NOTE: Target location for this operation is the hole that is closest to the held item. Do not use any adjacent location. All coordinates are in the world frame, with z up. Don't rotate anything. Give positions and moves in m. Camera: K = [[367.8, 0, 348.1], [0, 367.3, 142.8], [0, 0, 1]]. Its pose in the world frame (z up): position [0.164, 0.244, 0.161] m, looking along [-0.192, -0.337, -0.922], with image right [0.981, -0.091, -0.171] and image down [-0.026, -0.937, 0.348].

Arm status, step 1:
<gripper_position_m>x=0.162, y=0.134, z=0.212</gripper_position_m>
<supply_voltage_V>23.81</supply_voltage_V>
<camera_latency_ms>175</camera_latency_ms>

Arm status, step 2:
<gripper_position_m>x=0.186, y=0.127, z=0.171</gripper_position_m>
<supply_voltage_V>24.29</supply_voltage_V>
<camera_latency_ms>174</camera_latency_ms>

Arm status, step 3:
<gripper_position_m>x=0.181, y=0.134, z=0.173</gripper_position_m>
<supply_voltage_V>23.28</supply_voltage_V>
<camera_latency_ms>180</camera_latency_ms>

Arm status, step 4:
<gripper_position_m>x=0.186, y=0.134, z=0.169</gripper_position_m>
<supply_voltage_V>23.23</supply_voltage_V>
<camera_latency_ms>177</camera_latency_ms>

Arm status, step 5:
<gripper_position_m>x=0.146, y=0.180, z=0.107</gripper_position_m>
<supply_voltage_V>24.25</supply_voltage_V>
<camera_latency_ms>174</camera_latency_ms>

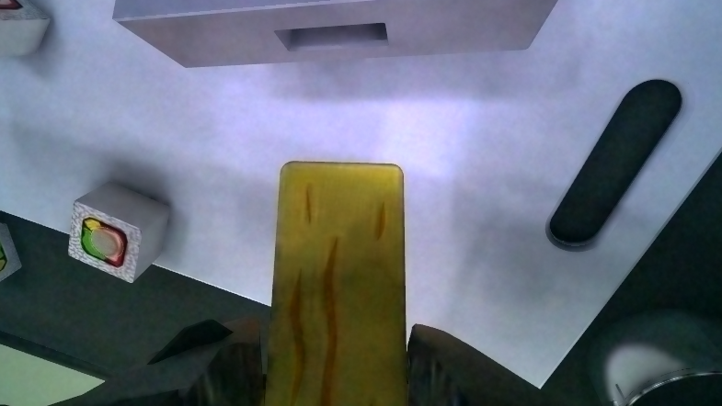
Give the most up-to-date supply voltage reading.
24.25 V

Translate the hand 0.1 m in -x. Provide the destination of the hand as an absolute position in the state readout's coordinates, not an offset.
x=0.046, y=0.180, z=0.107

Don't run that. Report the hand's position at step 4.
x=0.186, y=0.134, z=0.169
